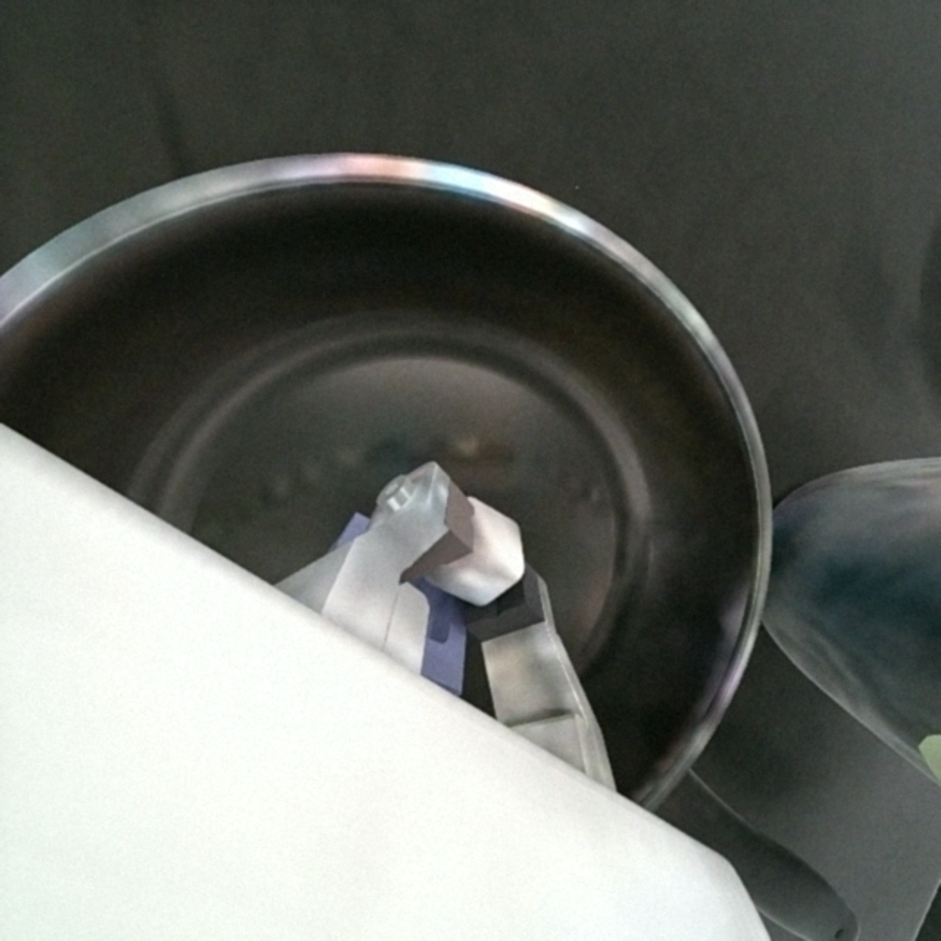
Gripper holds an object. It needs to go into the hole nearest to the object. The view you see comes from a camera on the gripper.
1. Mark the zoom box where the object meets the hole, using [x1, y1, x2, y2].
[370, 480, 540, 650]
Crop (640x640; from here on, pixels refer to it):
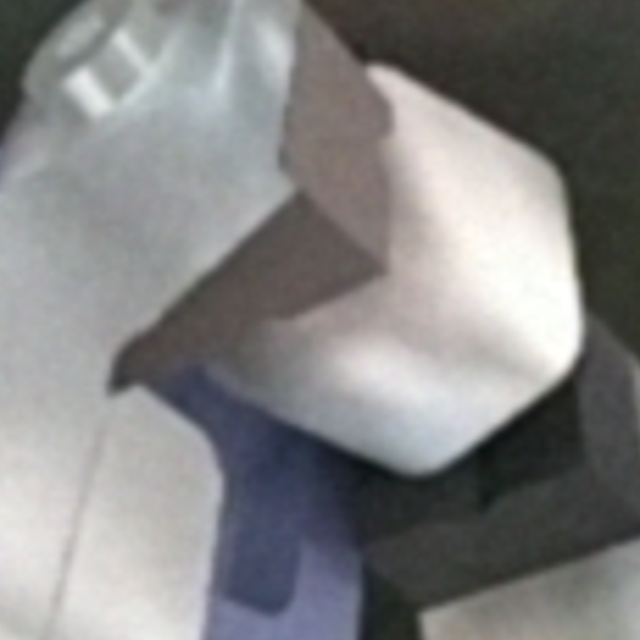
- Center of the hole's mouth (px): (200, 451)
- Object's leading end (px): (314, 336)
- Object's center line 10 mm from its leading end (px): (399, 260)
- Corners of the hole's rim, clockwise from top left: (119, 295), (319, 399), (291, 629), (46, 517)
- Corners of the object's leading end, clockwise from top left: (223, 195), (417, 294), (414, 493), (184, 390)
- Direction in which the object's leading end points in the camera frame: [-0.58, 0.66, 0.48]
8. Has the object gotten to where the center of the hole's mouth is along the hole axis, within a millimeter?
No
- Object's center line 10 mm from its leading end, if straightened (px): (399, 256)
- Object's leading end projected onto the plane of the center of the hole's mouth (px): (213, 431)
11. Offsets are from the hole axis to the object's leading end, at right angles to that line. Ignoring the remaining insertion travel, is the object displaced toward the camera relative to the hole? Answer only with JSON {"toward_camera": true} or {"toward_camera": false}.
{"toward_camera": false}
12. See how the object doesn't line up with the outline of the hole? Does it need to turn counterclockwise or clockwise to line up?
clockwise
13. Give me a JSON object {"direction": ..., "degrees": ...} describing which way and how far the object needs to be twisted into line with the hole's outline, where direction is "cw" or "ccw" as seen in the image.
{"direction": "cw", "degrees": 3.0}
